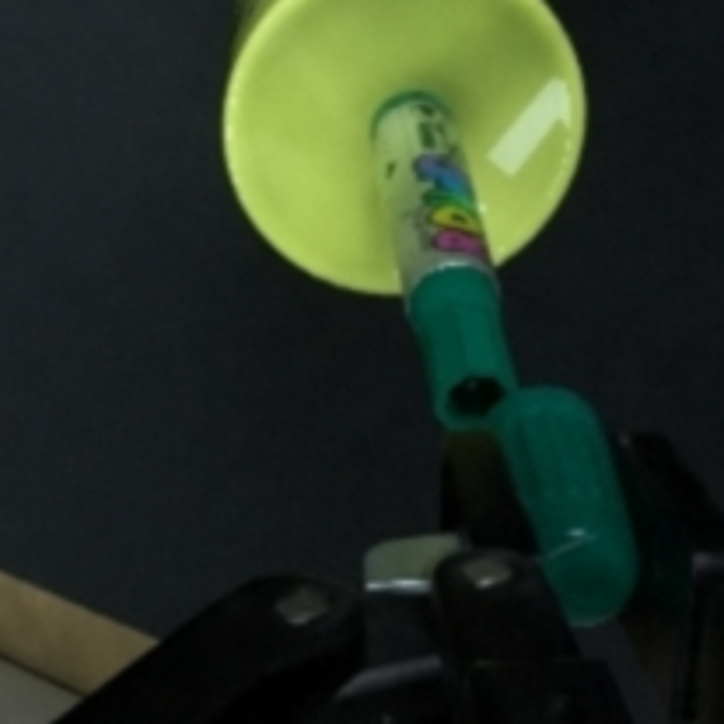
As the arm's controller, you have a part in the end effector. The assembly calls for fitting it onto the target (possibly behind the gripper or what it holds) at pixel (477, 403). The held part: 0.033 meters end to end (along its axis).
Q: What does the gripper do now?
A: Swing the part's back end 4° further from the camera, pivoting on its leading end. Shift the part 6.9 mm to the left and 3.0 mm further from the camera. Then guide it straight on.
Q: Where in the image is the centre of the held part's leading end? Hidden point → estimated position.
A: (537, 440)
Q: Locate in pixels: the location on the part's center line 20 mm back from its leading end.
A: (561, 522)
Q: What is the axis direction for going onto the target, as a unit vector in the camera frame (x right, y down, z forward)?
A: [0.00, -0.53, 0.85]
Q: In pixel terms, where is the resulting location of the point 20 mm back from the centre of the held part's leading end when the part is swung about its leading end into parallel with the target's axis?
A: (563, 531)
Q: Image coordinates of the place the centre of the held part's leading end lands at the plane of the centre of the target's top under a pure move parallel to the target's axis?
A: (517, 375)
